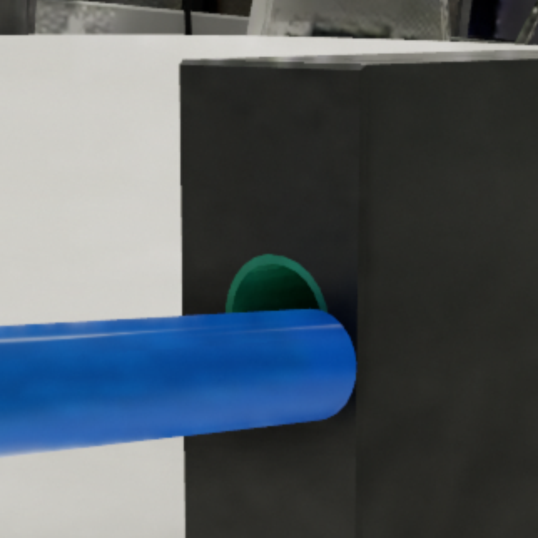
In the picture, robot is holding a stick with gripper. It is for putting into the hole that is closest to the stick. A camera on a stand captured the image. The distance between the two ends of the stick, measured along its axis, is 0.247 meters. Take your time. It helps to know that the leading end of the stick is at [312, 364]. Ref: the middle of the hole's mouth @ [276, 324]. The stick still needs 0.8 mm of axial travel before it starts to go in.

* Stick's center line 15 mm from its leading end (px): [166, 378]
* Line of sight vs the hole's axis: 44.1°
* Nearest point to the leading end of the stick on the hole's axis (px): [268, 325]
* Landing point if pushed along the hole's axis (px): [320, 363]
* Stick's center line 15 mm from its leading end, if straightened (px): [160, 393]
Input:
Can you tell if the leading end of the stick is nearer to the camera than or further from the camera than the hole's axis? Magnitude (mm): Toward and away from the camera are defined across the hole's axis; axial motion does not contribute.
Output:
Nearer, 3.7 mm
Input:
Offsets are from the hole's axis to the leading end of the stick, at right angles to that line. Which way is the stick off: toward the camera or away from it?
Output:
Toward the camera, 3.7 mm.
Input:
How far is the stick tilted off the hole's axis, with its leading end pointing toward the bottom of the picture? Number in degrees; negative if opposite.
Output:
3.6
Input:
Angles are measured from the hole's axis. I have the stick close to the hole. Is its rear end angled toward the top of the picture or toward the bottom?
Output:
Top
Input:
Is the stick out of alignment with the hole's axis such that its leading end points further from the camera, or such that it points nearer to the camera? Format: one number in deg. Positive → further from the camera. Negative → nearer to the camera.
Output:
2.9
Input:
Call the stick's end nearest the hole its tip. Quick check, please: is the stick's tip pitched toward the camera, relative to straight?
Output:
No
